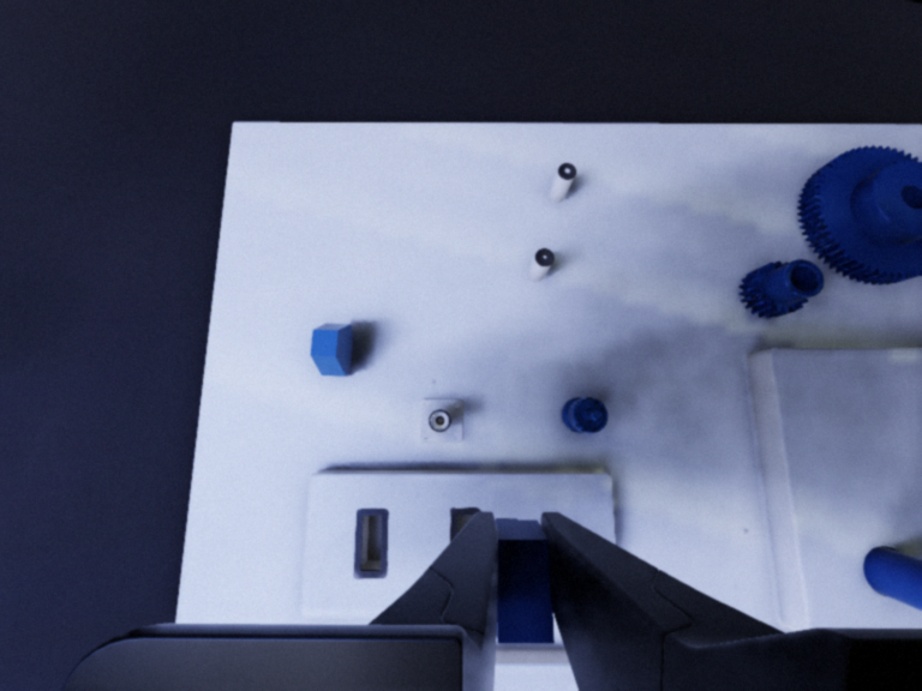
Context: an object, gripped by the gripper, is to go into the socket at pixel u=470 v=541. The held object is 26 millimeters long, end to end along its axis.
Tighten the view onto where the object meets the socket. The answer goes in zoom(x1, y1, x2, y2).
zoom(400, 400, 610, 610)
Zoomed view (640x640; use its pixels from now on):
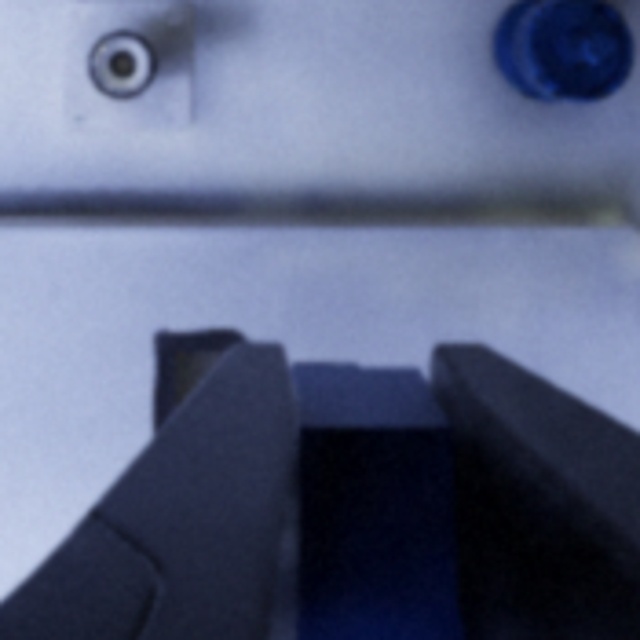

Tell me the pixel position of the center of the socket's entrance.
(216, 432)

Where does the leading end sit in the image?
(336, 456)

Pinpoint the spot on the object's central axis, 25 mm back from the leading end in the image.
(377, 575)

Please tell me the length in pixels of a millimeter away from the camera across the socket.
8.7

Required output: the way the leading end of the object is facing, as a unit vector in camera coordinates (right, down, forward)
[0.00, 0.16, 0.99]

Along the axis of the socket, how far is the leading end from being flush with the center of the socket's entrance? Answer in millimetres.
37 mm

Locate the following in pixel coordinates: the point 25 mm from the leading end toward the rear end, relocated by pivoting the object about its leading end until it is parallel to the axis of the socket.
(379, 570)

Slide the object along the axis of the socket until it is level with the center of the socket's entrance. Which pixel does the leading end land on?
(298, 356)

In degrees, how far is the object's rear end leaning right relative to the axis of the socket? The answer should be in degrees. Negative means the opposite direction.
-1

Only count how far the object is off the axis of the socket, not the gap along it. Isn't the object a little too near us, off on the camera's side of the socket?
Yes

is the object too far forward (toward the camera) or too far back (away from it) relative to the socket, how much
too far forward, 6 mm

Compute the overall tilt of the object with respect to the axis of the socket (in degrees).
1 degree
